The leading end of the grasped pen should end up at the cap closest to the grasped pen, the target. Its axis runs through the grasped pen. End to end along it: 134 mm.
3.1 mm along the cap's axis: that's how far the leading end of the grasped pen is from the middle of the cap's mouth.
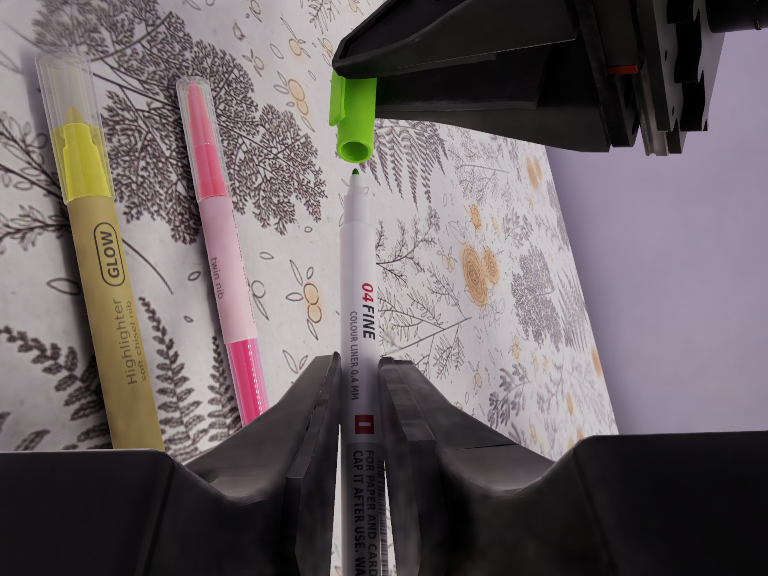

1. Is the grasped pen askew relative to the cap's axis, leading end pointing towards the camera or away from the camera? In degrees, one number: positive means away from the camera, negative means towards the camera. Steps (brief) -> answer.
Leading end at (355, 168)
50 mm back along its center line: (358, 313)
If it were straight, that would be at (346, 313)
The difference has a component of 1.1 px towards the camera
At about 1.65 px/mm, that's 1.1 / 1.65 = 0.7 mm
Its rear end leans asin(0.7 / 50) = 1° that way, so its leading end points away from the camera
Final answer: 1
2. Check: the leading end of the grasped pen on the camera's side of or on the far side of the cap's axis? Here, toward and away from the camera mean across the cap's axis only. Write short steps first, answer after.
Leading end at (355, 168), cap at (354, 151)
Gap along the axis ≈ 3.1 mm
Pushed straight in, it lands at (355, 160)
Its miss has a component of 9.3 px away from the camera
Scale that way ≈ 2.18 px/mm
Offset = 9.3 / 2.18 = 4.3 mm
Final answer: Far side
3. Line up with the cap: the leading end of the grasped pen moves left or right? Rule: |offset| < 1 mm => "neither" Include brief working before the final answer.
Leading end at (355, 168), cap at (354, 151)
Gap along the axis ≈ 3.1 mm
Pushed straight in, it lands at (355, 160)
Its miss has a component of 1.9 px right
Scale that way ≈ 3.25 px/mm
Offset = 1.9 / 3.25 = 0.6 mm
Final answer: neither
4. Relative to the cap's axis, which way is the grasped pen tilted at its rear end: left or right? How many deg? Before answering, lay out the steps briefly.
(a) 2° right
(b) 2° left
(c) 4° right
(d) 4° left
Leading end at (355, 168)
50 mm back along its center line: (358, 313)
If it were straight, that would be at (346, 313)
The difference has a component of 12.4 px right
At about 3.73 px/mm, that's 12.4 / 3.73 = 3.3 mm
Its rear end leans asin(3.3 / 50) = 4° that way, so its leading end points left
Final answer: c
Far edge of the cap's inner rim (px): (354, 160)
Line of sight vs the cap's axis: 49°
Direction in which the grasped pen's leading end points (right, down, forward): [-0.04, -0.87, 0.49]
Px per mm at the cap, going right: 3.3
